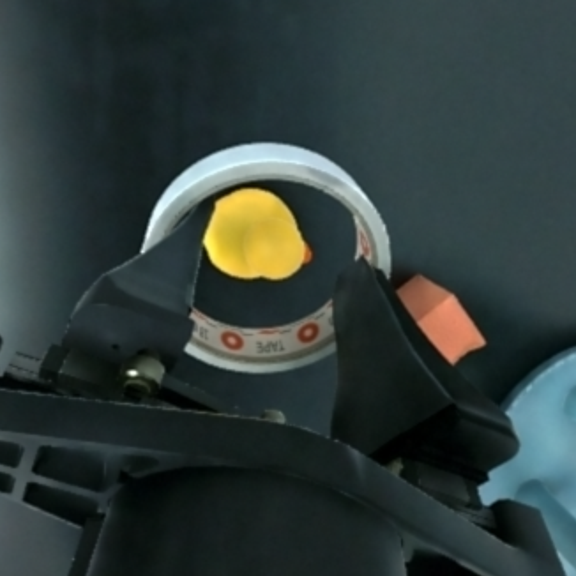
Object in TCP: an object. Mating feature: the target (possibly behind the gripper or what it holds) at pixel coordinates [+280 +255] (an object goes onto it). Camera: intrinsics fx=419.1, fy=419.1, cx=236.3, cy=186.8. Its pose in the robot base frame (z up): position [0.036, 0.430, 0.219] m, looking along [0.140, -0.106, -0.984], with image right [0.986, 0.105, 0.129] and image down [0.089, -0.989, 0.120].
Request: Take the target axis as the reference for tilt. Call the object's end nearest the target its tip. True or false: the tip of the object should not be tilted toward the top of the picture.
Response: True

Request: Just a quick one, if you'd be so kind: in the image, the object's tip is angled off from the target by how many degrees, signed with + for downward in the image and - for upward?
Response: -17°

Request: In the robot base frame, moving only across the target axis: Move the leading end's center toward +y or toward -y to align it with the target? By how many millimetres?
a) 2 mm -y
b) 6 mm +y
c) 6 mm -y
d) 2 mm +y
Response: c

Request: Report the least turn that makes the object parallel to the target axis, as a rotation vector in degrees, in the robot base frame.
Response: [-17, 3, 0]

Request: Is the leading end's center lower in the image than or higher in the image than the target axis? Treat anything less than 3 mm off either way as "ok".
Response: Higher
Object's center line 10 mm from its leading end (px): (264, 266)
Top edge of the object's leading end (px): (266, 142)

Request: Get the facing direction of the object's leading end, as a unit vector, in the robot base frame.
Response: [0.05, 0.29, -0.95]
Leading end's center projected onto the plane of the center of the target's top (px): (254, 241)

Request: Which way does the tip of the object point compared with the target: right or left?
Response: Right

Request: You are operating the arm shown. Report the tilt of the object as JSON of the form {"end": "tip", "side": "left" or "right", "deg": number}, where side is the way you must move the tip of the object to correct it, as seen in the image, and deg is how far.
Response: {"end": "tip", "side": "left", "deg": 5}

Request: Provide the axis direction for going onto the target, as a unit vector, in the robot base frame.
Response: [0.00, 0.00, -1.00]
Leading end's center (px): (261, 252)
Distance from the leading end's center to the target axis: 14 mm
